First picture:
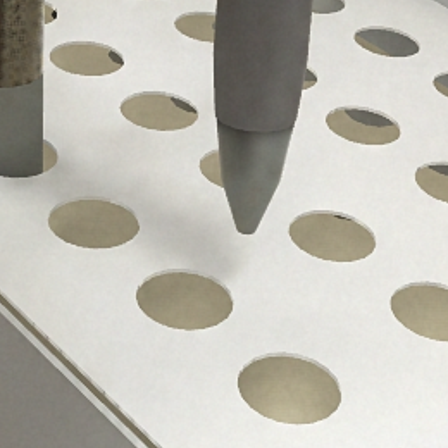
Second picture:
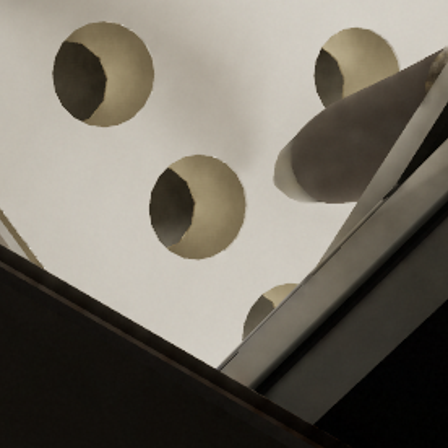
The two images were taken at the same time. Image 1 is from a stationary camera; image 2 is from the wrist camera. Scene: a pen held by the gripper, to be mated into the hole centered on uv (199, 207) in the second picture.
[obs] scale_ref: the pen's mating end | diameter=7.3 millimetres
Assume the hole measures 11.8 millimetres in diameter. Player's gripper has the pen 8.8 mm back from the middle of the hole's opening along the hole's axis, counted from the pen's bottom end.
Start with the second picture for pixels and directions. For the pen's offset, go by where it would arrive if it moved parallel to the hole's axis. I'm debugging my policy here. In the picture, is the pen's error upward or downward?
Upward
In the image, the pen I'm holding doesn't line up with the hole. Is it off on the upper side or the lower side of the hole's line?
upper
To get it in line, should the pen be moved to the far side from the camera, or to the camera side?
To the camera side, 6.6 mm.
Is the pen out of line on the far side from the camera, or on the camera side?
On the far side from the camera, 6.6 mm.
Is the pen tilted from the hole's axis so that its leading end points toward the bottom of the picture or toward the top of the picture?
Down
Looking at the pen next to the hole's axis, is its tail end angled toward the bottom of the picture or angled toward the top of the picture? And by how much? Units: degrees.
Up, 7°
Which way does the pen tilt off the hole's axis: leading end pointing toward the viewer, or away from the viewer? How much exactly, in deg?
Away, 3°
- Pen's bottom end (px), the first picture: [246, 229]
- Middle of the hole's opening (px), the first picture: [184, 298]
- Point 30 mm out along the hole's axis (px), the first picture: [214, 81]
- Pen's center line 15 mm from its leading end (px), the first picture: [255, 115]
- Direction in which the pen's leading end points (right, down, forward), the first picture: [-0.08, 0.91, 0.41]
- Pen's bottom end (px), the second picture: [283, 179]
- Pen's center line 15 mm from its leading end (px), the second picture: [333, 158]
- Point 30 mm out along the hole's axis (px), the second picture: [308, 202]
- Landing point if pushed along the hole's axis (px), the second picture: [252, 182]
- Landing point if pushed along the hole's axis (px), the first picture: [236, 288]
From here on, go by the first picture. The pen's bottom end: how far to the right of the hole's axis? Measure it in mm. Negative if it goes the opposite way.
6.1
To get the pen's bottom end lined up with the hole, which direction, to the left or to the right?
Left
